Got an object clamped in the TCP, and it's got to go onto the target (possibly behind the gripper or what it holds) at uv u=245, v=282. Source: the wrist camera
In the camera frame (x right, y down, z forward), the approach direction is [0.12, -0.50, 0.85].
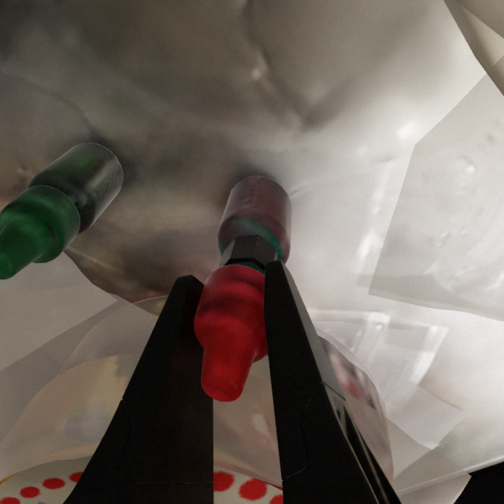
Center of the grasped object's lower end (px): [242, 294]
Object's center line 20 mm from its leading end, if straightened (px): [230, 343]

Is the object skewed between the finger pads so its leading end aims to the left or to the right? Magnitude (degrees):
1 degree left

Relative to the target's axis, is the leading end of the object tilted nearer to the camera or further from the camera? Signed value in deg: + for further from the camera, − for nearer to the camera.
-3

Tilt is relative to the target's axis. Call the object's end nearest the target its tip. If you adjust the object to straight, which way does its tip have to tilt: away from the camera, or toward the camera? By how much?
Away from the camera, 3 degrees
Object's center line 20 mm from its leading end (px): [227, 346]
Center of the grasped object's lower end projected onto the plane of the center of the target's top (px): [244, 286]
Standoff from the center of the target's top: 4 mm

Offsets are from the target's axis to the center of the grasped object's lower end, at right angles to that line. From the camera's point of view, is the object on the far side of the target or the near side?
The far side

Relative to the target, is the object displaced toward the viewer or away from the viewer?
Away from the viewer
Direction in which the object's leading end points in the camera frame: [0.16, -0.54, 0.82]
